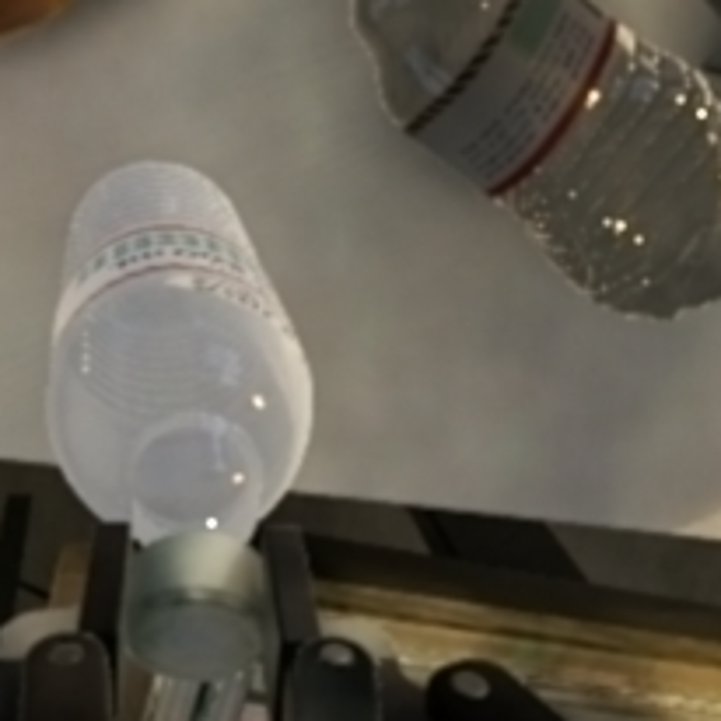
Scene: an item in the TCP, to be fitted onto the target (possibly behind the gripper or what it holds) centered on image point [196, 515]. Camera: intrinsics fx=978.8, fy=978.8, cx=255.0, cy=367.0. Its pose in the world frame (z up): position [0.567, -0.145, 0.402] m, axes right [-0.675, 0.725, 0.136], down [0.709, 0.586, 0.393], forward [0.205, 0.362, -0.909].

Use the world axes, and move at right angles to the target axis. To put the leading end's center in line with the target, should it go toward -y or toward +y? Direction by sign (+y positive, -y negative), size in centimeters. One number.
-0.64
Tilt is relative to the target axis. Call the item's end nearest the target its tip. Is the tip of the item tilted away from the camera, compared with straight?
No
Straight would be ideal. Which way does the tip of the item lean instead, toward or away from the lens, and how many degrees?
Toward the lens, 14°
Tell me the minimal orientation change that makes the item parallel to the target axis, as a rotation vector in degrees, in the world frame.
[5, -15, 0]
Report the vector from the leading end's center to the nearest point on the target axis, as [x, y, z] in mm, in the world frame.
[-7.6, -6.4, 0.0]
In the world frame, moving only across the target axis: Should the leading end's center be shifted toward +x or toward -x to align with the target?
-x
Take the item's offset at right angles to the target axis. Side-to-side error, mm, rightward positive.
-1.4 mm
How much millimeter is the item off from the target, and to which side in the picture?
1.4 mm to the left
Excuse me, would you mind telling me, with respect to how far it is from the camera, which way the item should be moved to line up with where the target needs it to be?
Nearer the camera
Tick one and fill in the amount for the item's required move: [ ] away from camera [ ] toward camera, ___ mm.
Toward camera, 9.9 mm
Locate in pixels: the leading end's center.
[197, 580]
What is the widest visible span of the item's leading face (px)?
143 px
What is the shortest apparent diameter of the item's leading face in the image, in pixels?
93 px
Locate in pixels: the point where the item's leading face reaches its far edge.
[206, 624]
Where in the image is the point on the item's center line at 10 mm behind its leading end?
[196, 623]
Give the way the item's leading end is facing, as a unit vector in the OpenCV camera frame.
[-0.02, -0.62, 0.79]
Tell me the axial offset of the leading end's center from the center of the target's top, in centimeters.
0.68 cm
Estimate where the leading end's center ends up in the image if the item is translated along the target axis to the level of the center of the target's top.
[195, 559]
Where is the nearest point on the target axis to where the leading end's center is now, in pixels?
[199, 535]
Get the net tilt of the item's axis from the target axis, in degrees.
16°
